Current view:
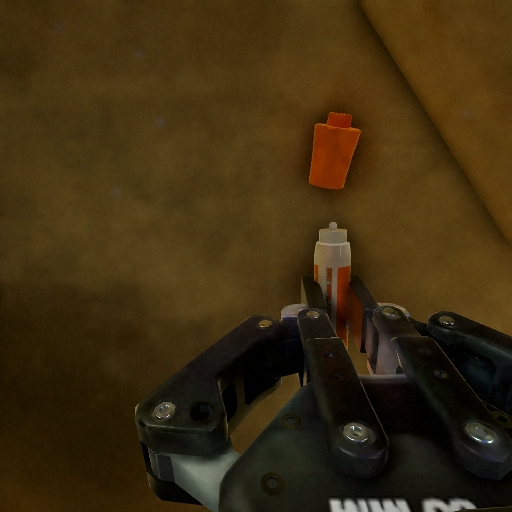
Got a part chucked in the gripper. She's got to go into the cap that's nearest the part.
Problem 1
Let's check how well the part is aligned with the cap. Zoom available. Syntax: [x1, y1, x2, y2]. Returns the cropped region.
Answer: [210, 120, 410, 320]
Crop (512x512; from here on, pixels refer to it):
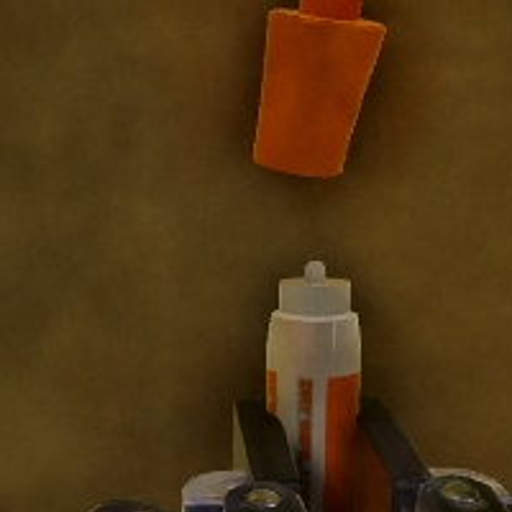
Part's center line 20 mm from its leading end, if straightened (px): [292, 357]
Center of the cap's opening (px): [296, 164]
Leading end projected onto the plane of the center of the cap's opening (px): [337, 168]
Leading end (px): [315, 260]
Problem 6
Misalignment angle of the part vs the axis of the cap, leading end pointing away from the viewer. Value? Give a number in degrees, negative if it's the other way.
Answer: 12
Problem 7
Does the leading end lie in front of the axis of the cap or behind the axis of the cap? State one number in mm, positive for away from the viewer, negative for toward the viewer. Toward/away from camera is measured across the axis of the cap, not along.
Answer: 2.0
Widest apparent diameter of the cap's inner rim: 81 px
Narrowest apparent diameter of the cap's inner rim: 18 px
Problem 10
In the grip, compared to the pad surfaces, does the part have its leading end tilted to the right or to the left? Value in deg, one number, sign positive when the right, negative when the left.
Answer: 0
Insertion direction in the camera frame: [0.11, -0.89, -0.45]
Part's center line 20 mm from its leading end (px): [312, 366]
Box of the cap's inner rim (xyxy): [257, 153, 337, 175]
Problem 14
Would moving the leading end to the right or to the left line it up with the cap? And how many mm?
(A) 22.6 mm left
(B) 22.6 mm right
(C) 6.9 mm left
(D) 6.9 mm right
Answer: C
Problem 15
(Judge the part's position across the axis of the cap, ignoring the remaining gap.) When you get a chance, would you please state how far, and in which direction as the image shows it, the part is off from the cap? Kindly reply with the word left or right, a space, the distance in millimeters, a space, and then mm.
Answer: right 6.9 mm
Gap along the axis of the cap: 17.2 mm
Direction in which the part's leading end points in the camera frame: [-0.03, -0.98, -0.22]
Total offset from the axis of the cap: 7.2 mm
